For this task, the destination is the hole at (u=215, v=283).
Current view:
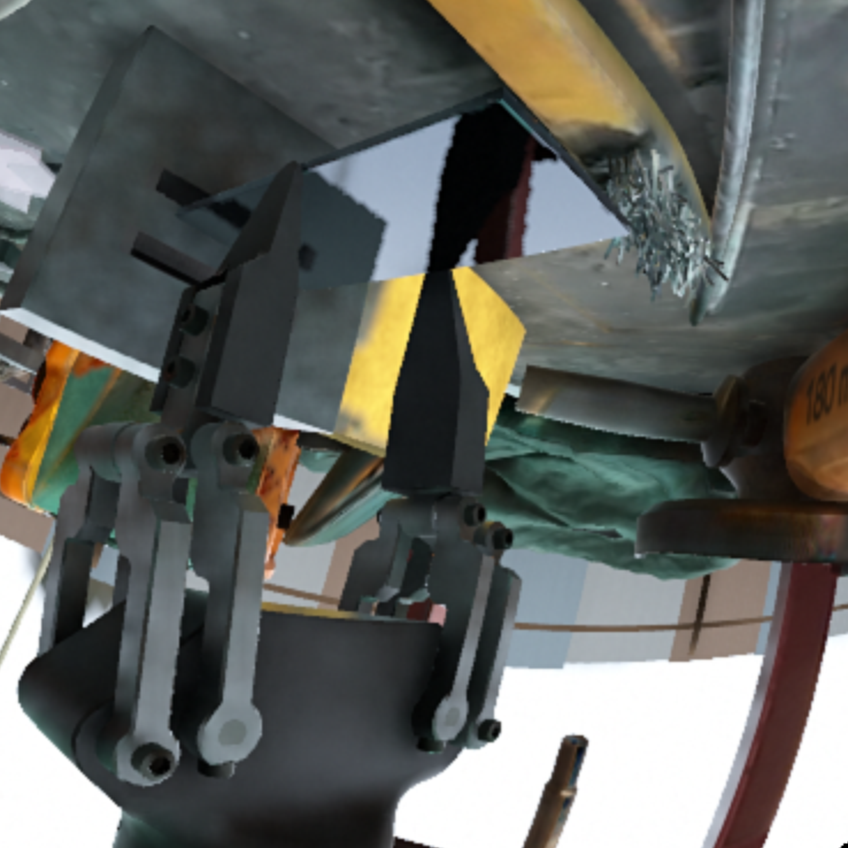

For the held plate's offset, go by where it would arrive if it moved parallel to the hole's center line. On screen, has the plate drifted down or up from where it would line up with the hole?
Up

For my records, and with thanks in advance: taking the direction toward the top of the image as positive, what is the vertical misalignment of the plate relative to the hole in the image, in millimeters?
+7 mm

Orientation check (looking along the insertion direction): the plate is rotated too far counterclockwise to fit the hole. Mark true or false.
False

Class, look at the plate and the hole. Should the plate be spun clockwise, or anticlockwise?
anticlockwise

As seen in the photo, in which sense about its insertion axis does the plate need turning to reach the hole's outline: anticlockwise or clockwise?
anticlockwise

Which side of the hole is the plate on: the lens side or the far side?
the far side
